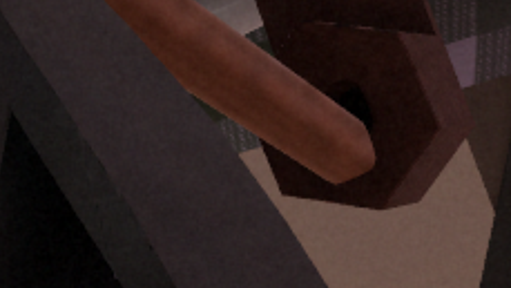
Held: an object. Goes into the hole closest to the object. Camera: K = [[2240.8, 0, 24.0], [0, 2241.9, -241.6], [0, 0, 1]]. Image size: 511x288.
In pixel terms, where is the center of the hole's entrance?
(339, 114)
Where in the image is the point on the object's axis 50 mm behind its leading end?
(144, 14)
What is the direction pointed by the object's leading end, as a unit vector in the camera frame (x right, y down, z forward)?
[0.47, 0.38, 0.80]
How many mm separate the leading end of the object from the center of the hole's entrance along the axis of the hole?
Hard to tell from nearly end-on: roughly 4 to 30 mm. A look from the side would settle it.
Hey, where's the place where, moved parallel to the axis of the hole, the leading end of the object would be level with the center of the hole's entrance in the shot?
(373, 151)
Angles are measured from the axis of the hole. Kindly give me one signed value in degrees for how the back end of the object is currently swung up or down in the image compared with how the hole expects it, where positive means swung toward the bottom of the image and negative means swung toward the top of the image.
-15°
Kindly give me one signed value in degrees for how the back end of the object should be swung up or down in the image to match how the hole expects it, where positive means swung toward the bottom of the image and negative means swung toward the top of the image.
+15°
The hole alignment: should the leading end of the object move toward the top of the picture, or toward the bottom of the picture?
up
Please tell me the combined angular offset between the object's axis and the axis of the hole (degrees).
17 degrees
